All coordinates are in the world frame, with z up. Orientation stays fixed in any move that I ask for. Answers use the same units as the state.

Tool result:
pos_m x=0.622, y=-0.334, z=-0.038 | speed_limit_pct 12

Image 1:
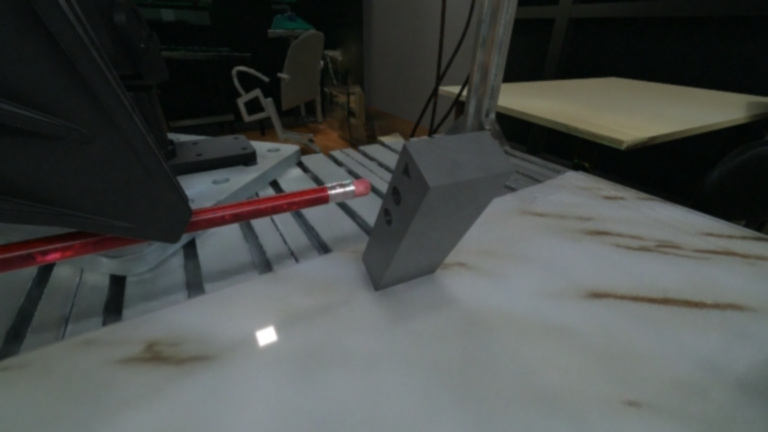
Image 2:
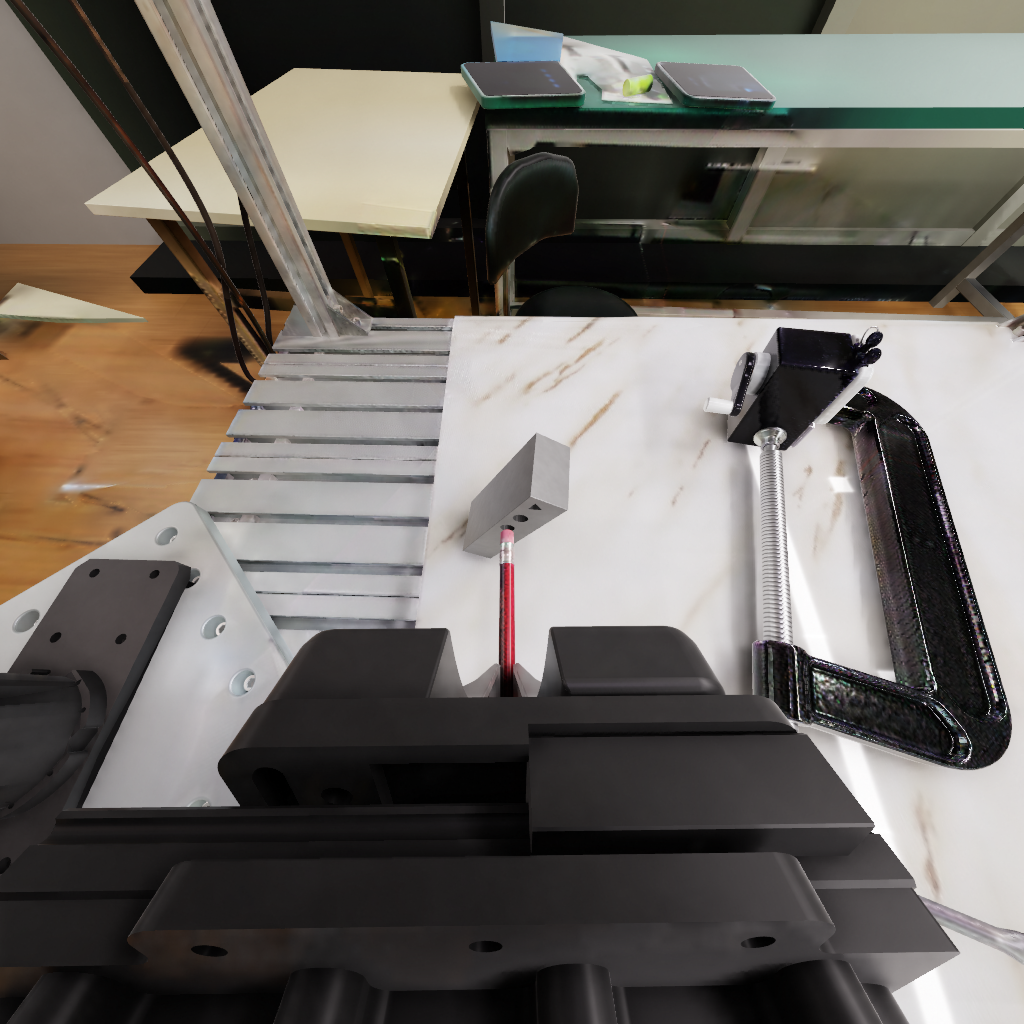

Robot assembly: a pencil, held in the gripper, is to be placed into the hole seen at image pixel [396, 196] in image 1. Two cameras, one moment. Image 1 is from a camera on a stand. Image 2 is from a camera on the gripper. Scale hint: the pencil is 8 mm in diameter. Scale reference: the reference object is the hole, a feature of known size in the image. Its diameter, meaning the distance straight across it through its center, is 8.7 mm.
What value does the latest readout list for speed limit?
12%
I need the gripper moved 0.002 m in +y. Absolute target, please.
x=0.622, y=-0.332, z=-0.038
